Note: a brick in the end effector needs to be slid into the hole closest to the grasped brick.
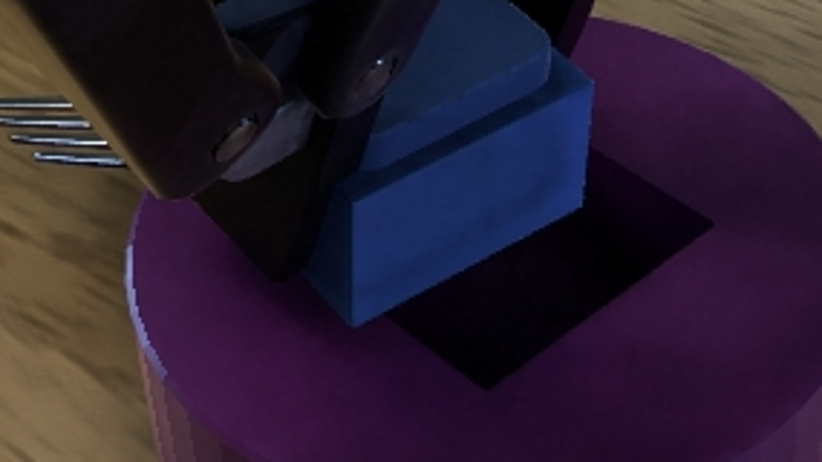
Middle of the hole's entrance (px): [489, 225]
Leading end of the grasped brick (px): [385, 181]
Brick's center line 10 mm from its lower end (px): [386, 118]
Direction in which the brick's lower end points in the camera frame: [0.02, 0.78, 0.63]
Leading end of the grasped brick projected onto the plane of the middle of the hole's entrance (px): [388, 209]
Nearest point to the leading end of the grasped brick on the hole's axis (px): [487, 196]
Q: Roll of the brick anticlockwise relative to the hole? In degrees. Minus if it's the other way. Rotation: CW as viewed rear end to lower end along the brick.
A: -6.2
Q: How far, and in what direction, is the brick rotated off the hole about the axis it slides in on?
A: 6.2 degrees clockwise
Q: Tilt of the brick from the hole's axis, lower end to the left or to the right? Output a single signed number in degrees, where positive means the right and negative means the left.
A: -4.0
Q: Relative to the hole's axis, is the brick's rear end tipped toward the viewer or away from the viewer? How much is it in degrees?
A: 3.9° toward
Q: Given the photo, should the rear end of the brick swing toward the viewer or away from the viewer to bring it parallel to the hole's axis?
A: Away
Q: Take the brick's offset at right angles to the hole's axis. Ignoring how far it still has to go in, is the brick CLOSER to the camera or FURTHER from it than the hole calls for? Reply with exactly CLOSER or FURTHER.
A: FURTHER
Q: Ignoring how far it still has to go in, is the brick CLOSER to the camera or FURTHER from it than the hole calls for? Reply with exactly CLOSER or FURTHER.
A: FURTHER
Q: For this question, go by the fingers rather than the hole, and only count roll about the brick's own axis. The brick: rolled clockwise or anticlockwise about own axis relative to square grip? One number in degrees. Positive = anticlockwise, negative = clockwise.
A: -8.7
